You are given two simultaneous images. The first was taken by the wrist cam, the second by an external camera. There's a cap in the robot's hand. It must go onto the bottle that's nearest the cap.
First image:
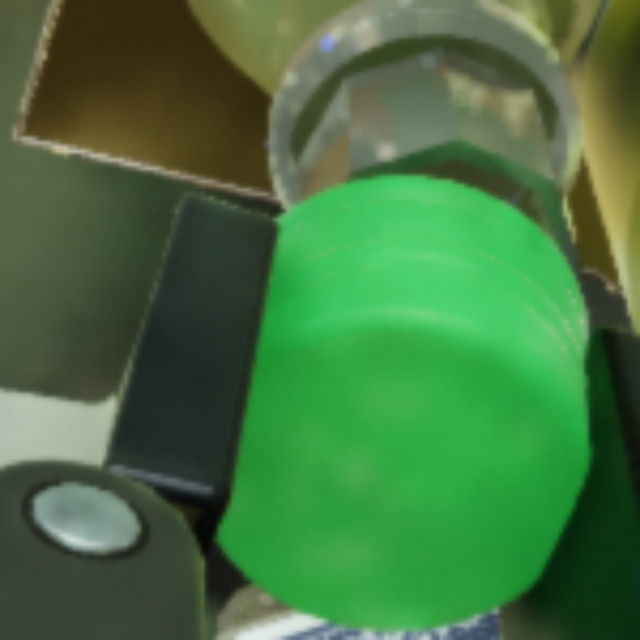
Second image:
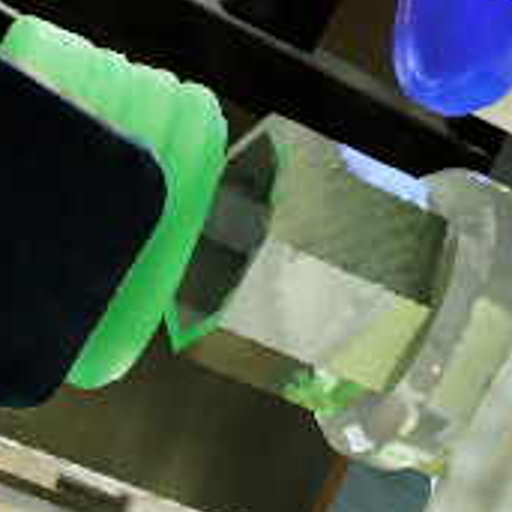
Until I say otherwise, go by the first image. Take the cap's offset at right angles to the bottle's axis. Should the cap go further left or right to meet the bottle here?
right
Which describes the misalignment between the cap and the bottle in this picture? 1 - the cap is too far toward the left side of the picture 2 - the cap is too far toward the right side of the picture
1
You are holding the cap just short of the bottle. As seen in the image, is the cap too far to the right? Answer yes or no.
No
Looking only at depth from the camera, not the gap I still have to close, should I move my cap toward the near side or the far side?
Toward the near side.
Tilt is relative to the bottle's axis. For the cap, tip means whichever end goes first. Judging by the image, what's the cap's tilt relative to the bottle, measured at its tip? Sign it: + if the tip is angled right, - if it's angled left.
6.3°
